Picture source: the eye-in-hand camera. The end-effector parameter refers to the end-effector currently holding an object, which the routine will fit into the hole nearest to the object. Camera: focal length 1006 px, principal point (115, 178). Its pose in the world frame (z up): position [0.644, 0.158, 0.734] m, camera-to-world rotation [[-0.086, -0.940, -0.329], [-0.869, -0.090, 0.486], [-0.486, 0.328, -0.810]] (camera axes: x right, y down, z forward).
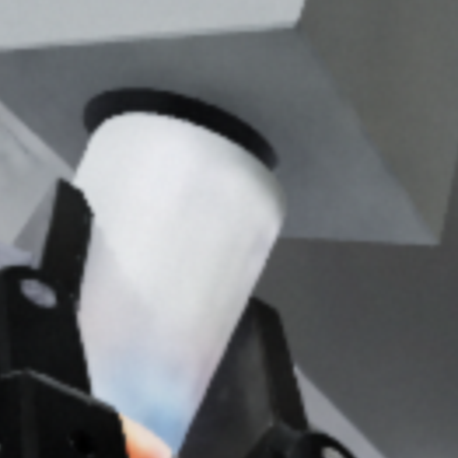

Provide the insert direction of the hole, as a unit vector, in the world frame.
[0.66, 0.00, -0.75]

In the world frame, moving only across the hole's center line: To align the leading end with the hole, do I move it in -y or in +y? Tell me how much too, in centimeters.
+y, 0.45 cm

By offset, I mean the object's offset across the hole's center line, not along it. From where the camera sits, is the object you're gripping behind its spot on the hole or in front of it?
In front

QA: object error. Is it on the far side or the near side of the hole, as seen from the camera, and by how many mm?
Near side, 3.5 mm

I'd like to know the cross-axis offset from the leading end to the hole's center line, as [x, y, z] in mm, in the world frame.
[-1.1, 4.5, -1.0]

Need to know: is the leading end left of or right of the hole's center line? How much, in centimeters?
right, 0.32 cm

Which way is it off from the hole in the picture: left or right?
Right

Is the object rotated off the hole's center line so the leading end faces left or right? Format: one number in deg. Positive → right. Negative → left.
+5.3

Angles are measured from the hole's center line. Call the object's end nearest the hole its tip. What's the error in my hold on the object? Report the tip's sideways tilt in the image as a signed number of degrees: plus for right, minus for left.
5.3°

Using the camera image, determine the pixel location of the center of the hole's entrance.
(179, 145)

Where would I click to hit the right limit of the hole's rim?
(277, 176)

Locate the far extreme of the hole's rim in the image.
(167, 184)

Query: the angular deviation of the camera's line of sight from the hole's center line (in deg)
64.2 deg

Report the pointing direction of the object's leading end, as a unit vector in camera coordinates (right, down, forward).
[0.39, -0.83, 0.40]

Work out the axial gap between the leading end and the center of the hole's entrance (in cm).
0.59 cm

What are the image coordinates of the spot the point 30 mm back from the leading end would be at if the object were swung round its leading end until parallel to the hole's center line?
(137, 335)

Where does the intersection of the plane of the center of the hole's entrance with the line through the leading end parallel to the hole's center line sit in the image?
(199, 142)

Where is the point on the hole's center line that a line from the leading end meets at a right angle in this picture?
(169, 174)

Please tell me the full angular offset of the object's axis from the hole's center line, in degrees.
5.4 deg
